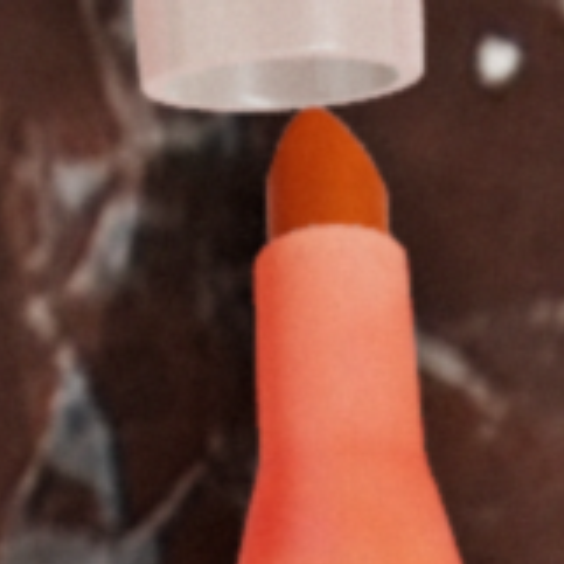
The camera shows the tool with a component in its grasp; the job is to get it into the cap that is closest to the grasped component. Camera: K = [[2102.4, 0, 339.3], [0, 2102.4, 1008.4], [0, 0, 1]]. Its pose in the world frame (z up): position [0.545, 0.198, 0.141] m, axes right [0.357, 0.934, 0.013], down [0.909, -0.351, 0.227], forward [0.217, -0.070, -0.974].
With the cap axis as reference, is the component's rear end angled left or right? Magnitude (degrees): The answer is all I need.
Left, 0.2 degrees

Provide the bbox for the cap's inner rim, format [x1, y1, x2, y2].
[171, 58, 392, 105]

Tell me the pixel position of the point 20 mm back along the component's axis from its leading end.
[344, 508]

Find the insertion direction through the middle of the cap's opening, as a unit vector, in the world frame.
[-0.95, 0.30, 0.00]

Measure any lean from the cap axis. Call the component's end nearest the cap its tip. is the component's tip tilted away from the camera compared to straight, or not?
yes

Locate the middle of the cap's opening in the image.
[282, 83]

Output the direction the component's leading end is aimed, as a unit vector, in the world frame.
[-0.89, 0.29, -0.36]

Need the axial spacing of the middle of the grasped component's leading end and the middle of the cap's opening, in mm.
2 mm

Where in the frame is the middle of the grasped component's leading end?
[322, 130]

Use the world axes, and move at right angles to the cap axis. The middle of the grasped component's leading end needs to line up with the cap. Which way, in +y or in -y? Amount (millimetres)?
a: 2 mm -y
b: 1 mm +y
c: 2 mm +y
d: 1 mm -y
a

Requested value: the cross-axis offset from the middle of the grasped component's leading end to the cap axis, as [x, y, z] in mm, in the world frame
[-0.6, -1.8, -0.2]

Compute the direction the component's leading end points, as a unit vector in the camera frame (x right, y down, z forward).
[-0.06, -0.99, 0.13]

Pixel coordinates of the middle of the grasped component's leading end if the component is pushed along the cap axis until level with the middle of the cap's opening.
[319, 80]

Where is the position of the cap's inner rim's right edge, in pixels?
[394, 76]
